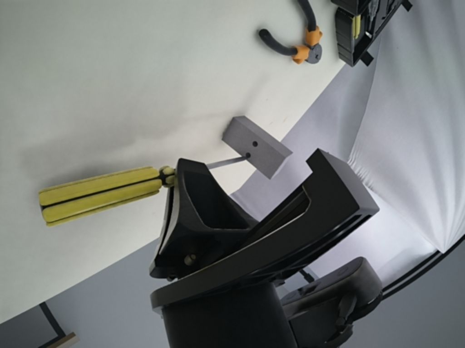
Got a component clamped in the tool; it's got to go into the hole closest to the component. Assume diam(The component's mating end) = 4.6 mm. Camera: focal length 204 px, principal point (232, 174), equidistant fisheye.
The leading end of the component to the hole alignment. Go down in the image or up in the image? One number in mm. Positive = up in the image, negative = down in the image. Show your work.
Leading end at (247, 157), hole at (248, 155)
Gap along the axis ≈ 1.7 mm
Pushed straight in, it lands at (248, 157)
Its miss has a component of 1.9 px down in the image
Scale that way ≈ 0.98 px/mm
Offset = 1.9 / 0.98 = 1.9 mm
Answer: +1.9

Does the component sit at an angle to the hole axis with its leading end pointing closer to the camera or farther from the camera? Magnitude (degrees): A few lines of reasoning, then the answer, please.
Leading end at (247, 157)
50 mm back along its center line: (215, 165)
If it were straight, that would be at (218, 171)
The difference has a component of 0.8 px farther from the camera
At about 0.93 px/mm, that's 0.8 / 0.93 = 0.9 mm
Its rear end leans asin(0.9 / 50) = 1° that way, so its leading end points closer to the camera
Answer: closer, 1 deg
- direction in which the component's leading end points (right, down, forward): [0.59, -0.19, 0.78]
